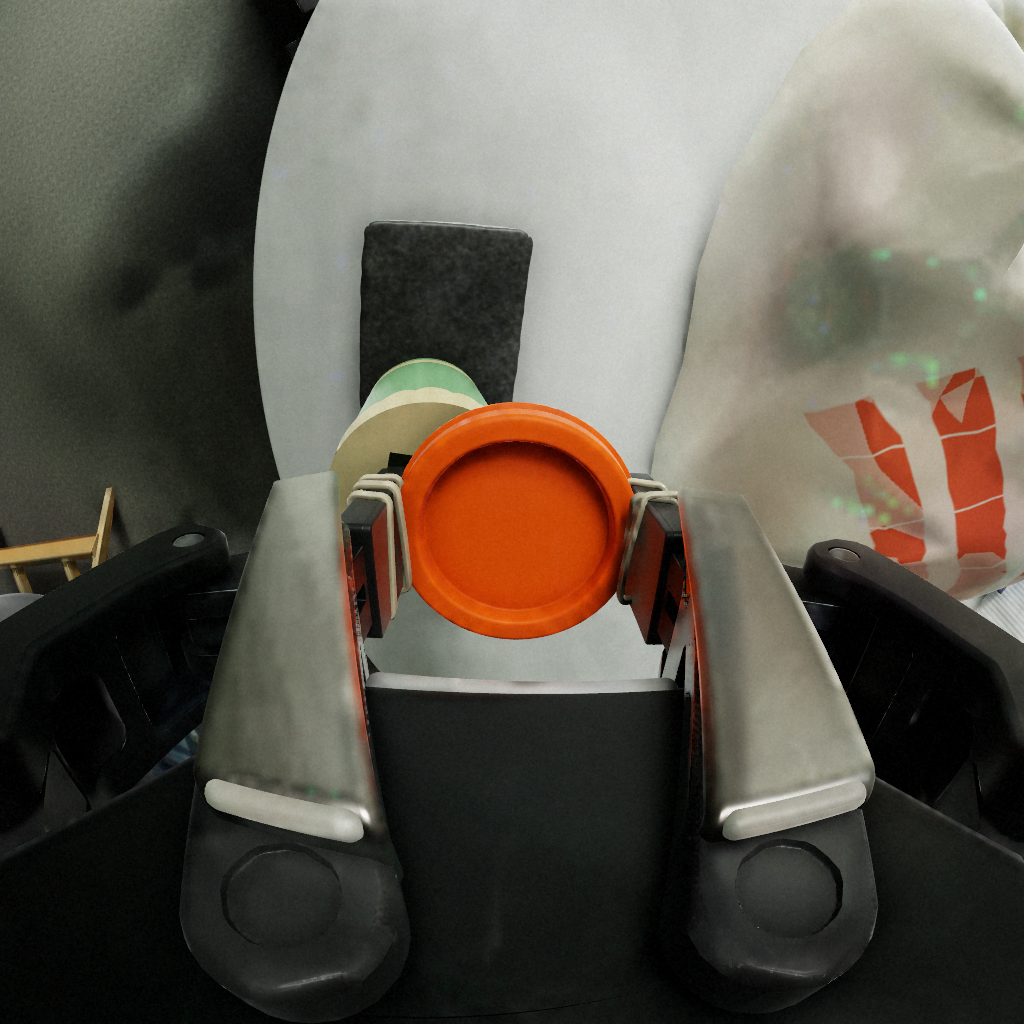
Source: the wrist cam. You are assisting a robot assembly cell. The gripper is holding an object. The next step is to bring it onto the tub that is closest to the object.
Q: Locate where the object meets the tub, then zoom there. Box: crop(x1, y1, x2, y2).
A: crop(180, 210, 800, 830)
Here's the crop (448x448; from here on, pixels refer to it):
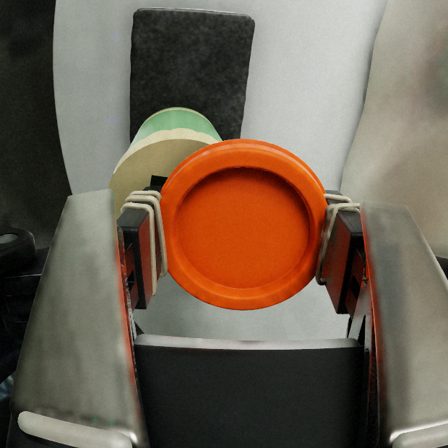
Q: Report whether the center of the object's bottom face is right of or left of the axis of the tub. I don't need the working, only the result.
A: Right
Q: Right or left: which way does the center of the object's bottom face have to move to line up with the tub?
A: Left
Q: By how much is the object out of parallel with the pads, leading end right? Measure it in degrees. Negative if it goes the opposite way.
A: +0.8
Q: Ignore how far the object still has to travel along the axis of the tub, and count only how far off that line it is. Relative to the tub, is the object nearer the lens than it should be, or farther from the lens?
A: Farther
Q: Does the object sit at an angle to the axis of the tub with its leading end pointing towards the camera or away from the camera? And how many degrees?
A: 14.0° away
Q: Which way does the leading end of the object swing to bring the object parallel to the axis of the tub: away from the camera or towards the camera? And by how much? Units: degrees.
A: 14.0° towards
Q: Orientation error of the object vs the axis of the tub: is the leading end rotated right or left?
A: Right
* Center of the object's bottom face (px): [243, 227]
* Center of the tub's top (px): [179, 208]
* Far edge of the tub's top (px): [190, 263]
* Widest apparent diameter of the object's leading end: 175 px
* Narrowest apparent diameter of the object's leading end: 162 px
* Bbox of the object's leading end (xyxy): [156, 138, 330, 301]
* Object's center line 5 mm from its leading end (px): [242, 234]
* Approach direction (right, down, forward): [-0.16, -0.55, 0.82]
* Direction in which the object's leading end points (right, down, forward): [0.01, -0.36, 0.93]
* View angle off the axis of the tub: 32.1°
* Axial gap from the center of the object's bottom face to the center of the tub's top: 12.2 mm
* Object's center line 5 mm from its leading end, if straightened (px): [245, 237]
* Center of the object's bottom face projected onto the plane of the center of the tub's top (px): [236, 205]
